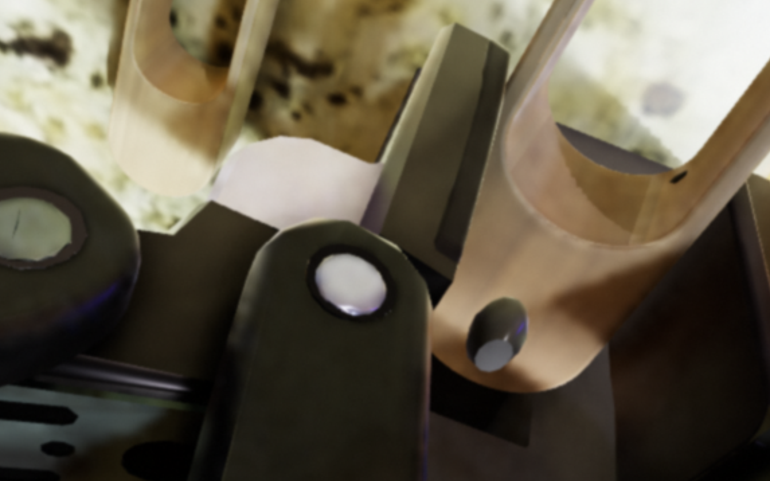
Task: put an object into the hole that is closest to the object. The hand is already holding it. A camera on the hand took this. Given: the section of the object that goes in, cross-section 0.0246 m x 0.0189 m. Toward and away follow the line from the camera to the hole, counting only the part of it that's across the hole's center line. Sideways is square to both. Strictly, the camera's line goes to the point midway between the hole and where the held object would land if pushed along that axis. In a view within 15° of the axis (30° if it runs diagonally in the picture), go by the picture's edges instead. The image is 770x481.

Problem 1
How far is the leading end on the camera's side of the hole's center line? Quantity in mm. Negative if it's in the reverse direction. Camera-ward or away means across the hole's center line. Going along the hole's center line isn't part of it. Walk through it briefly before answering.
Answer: Leading end at [477, 332], hole at [448, 359]
Gap along the axis ≈ 4.5 mm
Pushed straight in, it lands at [465, 353]
Its miss has a component of 13.9 px further from the camera
Scale that way ≈ 5.0 px/mm
Offset = 13.9 / 5.0 = 2.8 mm
Final answer: -2.8
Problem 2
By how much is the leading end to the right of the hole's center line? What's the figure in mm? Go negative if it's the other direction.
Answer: 1.7
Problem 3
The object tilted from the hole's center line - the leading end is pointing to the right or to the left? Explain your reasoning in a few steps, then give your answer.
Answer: Leading end at [477, 332]
30 mm back along its center line: [590, 168]
If it were straight, that would be at [571, 159]
The difference has a component of 20.2 px to the right
At about 8.87 px/mm, that's 20.2 / 8.87 = 2.3 mm
Its tail end leans asin(2.3 / 30) = 4° that way, so its leading end points to the left
Final answer: Left
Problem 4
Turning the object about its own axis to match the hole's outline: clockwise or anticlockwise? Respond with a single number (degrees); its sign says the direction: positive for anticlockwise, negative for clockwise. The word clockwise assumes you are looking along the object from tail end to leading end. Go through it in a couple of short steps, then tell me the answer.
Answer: Across its leading end, its midline runs from [440, 308] to [513, 355]
Matched to the hole, that would run from [438, 314] to [515, 349]
So it's rolled about 12° clockwise
Final answer: 12
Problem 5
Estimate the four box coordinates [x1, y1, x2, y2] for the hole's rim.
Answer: [342, 280, 538, 449]
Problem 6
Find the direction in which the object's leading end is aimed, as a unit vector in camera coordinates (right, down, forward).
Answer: [-0.38, 0.70, 0.61]
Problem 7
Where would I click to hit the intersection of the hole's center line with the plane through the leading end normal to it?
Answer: [459, 338]
